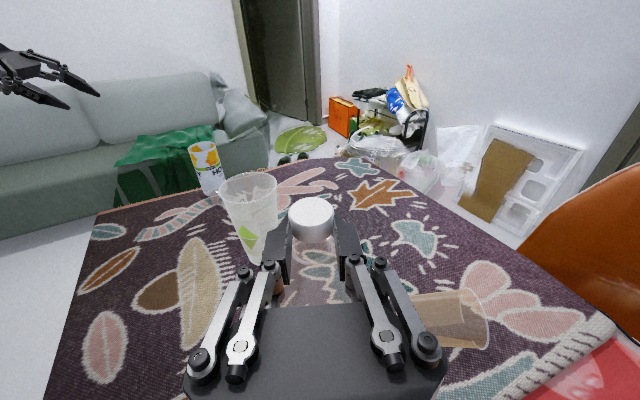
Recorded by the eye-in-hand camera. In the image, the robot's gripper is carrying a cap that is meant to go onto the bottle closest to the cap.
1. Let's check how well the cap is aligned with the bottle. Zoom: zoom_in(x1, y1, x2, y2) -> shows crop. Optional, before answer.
zoom_in(260, 200, 360, 300)
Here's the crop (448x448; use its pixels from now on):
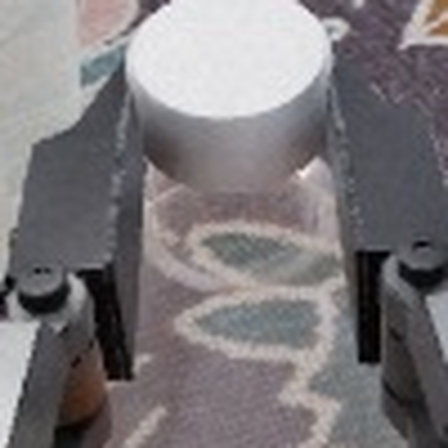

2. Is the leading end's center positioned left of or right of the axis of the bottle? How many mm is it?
0.4 mm right

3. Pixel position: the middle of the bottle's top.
(237, 199)

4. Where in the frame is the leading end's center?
(233, 117)

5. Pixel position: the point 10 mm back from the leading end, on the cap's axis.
(230, 73)

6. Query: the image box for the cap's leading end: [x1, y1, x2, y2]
[135, 50, 331, 192]

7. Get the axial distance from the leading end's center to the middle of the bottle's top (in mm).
19.5

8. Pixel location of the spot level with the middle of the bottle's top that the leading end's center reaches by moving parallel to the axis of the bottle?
(239, 200)
